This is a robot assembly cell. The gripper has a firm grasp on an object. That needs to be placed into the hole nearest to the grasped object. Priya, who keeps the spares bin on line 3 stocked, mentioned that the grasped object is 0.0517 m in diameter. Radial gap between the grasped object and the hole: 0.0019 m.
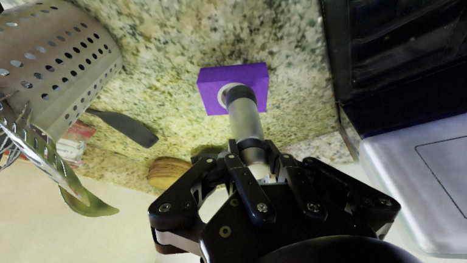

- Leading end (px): (240, 99)
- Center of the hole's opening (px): (235, 98)
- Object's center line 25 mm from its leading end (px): (242, 107)
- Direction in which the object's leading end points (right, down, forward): [-0.06, -0.66, 0.75]
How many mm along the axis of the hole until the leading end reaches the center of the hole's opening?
Can't tell exactly at this size: about 20 to 50 mm. A closer look would help.
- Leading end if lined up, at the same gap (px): (235, 109)
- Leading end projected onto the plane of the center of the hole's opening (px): (240, 88)
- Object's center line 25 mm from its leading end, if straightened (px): (240, 109)
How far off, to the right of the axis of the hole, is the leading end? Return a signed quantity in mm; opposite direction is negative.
9
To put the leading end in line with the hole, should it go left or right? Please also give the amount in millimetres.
9 mm left
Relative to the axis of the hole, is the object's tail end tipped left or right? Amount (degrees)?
5 degrees right
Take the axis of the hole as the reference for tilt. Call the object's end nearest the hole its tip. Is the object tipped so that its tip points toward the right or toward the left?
Its tip points toward the left.
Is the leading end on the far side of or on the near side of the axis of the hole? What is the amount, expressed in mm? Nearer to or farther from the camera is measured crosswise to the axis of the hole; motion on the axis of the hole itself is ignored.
Unclear from this view: probably between 31 mm to the near side and 20 mm to the near side. A closer look or another angle would help.
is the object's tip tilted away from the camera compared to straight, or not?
yes
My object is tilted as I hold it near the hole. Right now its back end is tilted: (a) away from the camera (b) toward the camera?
b
